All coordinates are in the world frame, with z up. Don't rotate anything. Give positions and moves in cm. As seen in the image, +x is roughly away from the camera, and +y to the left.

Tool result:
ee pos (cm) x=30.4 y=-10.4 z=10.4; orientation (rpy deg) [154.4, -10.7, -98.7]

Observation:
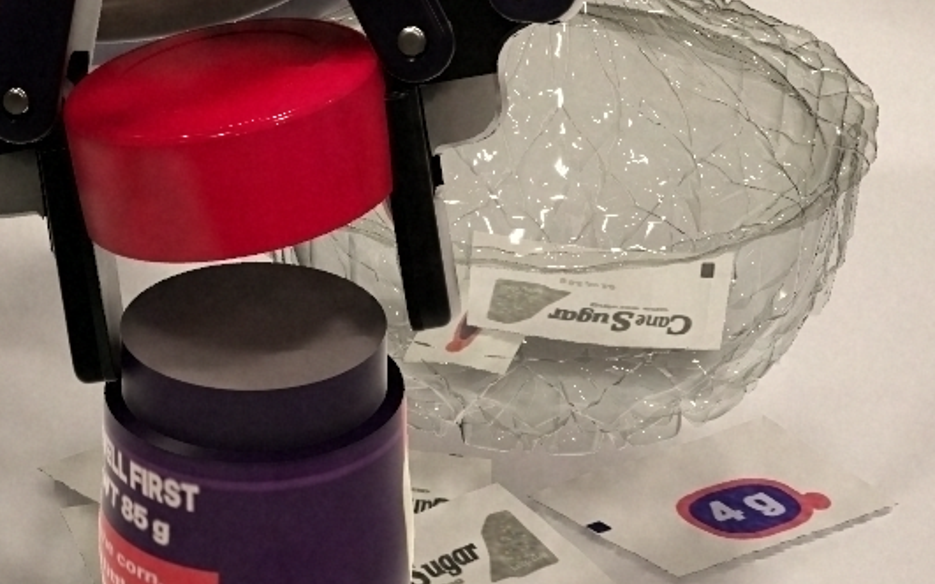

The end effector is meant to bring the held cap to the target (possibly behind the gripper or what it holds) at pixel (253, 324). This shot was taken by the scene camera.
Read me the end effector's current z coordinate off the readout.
10.4

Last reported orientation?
[154.4, -10.7, -98.7]
